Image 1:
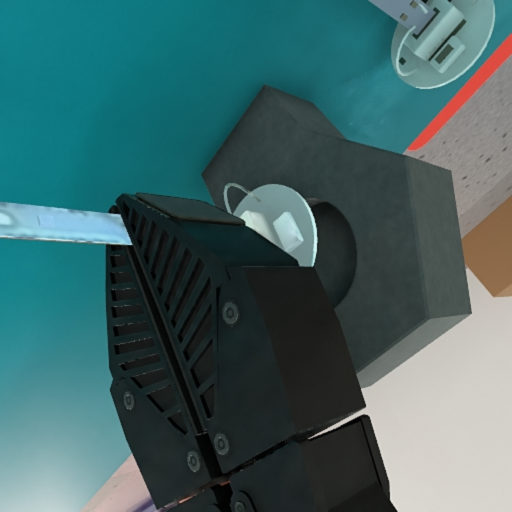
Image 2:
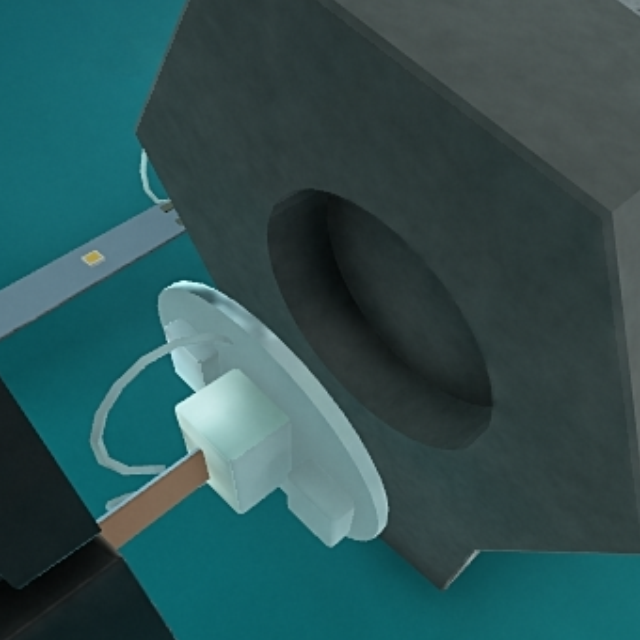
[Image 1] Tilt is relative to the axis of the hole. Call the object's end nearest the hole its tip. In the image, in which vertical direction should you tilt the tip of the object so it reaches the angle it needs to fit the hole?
Up

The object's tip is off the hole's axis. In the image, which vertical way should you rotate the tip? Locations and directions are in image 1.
Up

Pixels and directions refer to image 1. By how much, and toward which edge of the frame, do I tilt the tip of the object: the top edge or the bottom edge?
3° toward the top edge

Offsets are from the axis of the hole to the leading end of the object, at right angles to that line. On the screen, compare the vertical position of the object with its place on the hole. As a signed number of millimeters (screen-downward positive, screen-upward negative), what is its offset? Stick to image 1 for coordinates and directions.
-4 mm

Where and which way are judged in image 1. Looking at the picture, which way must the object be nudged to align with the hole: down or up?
Down

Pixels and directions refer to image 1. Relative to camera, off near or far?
Far

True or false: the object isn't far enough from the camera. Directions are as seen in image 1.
False
